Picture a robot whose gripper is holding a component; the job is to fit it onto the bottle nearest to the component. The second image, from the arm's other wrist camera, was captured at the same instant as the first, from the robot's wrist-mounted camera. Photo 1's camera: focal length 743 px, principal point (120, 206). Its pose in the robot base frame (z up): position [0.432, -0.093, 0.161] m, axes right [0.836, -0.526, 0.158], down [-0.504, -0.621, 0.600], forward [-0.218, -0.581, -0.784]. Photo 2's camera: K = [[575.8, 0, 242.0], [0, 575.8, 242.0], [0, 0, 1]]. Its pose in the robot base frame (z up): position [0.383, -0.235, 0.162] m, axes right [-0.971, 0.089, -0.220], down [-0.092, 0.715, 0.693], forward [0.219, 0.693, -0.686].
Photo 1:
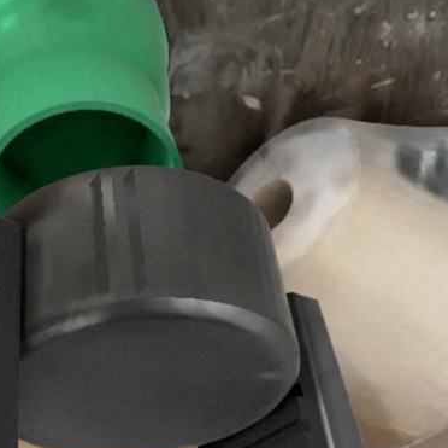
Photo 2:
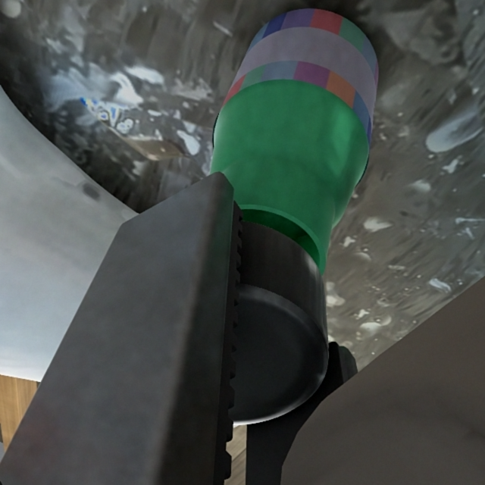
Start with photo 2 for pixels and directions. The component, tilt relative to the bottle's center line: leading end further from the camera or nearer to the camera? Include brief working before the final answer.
Leading end at (230, 295)
10 mm back along its center line: (227, 332)
If it were straight, that would be at (217, 337)
The difference has a component of 5.7 px nearer to the camera
At about 3.18 px/mm, that's 5.7 / 3.18 = 1.8 mm
Its rear end leans asin(1.8 / 10) = 10° that way, so its leading end points further from the camera
=> further
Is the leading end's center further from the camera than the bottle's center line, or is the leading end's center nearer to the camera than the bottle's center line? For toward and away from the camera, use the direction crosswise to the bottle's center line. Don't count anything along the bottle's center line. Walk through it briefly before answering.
Photo 2: leading end at (230, 295), bottle at (259, 255)
Photo 1: leading end at (126, 264), bottle at (83, 192)
Let g be the gap along the axis, d the offset away from photo 2's camera, and s the offset to the right in photo 2
s ≈ -3.2 mm
In photo 2 it looks 8.8 mm out along the axis: 0.74 g + 0.68 d + 0.01 s = 8.8
In photo 1 it looks 9.7 mm out along the axis: 0.6 g - 0.79 d + 0.12 s = 9.7
Solving: g = 13.9 mm, d = -2.2 mm
=> nearer
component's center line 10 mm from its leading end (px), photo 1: (134, 335)
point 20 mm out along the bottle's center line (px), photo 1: (104, 294)
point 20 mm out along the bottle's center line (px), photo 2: (237, 330)
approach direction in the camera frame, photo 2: [0.22, -0.69, 0.69]
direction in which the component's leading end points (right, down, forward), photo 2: [0.05, -0.59, 0.80]
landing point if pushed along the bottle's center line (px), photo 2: (246, 244)
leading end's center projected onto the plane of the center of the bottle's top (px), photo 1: (110, 196)
